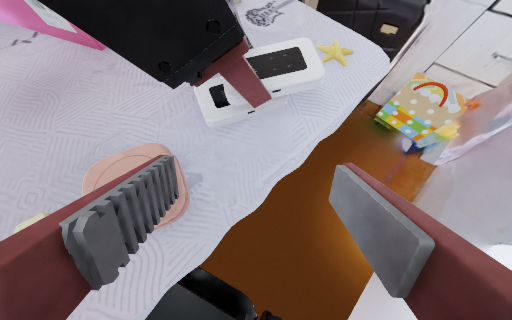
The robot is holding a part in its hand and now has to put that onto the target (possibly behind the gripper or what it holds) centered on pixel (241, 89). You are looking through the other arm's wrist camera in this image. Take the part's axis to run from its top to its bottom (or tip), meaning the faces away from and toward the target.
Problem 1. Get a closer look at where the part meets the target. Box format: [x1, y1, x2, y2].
[130, 0, 410, 280]
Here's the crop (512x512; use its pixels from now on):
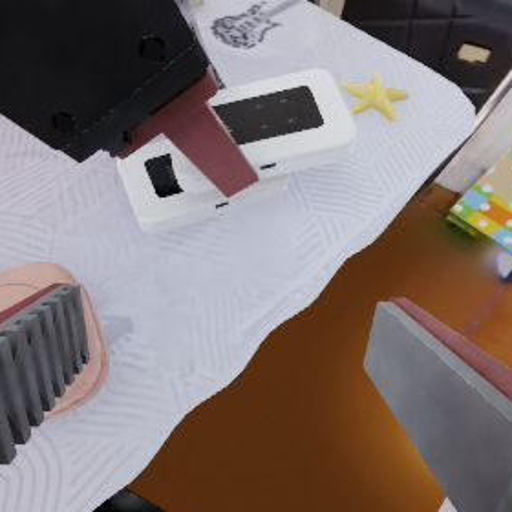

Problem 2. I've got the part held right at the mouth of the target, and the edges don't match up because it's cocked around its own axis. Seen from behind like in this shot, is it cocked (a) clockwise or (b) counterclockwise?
a

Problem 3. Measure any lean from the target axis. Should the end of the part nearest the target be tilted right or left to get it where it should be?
left

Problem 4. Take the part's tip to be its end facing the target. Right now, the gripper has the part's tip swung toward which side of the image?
Right

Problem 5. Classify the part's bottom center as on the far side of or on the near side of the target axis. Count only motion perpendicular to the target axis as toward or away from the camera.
far side

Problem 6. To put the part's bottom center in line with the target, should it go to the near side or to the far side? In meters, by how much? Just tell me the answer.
near side, 0.0061 m

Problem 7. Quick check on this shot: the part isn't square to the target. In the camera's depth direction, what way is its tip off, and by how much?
Away from the camera, 3°

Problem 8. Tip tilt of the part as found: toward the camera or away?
As found, the tip is tilted 3° away from the camera.

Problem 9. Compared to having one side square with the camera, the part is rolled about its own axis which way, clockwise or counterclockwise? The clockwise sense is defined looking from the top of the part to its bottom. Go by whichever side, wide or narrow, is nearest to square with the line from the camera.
counterclockwise

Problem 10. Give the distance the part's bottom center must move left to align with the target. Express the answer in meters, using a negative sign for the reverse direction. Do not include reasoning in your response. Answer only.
0.0309

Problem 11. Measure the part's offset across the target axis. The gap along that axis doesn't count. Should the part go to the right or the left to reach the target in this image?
The left
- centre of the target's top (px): x=203, y=163
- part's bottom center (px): x=256, y=139
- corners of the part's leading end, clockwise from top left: x=169, y=122, x=323, y=87, x=355, y=159, x=181, y=197
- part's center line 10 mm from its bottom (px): x=255, y=124
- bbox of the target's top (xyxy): [113, 113, 295, 224]
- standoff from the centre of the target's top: 0.0124 m
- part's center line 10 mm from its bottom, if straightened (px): x=257, y=124
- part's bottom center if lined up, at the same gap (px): x=201, y=146
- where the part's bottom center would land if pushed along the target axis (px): x=254, y=157
